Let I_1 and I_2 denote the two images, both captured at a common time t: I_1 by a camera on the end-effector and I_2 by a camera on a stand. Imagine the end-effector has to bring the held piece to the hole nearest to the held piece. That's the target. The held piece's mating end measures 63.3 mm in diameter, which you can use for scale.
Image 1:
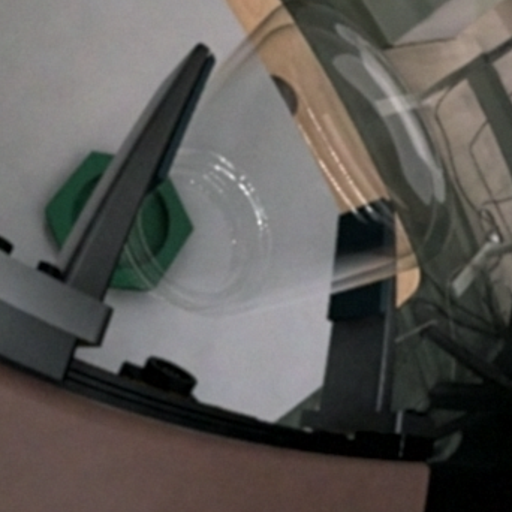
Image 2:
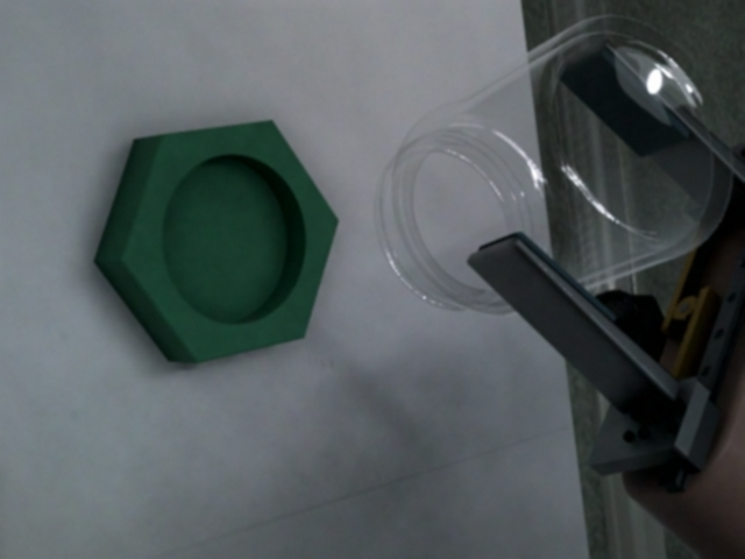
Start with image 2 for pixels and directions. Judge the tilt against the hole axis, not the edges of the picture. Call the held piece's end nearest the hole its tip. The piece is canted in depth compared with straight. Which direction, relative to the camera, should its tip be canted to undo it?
Toward the camera
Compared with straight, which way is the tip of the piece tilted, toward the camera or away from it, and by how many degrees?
Away from the camera, 3°
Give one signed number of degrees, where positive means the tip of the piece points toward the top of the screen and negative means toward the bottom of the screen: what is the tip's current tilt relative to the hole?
-14
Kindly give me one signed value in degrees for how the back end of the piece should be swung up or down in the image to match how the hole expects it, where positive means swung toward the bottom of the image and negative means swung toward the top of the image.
+14°
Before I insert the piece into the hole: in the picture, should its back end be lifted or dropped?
Dropped
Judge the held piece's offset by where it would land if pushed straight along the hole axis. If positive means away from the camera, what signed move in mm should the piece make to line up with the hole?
-31.1 mm
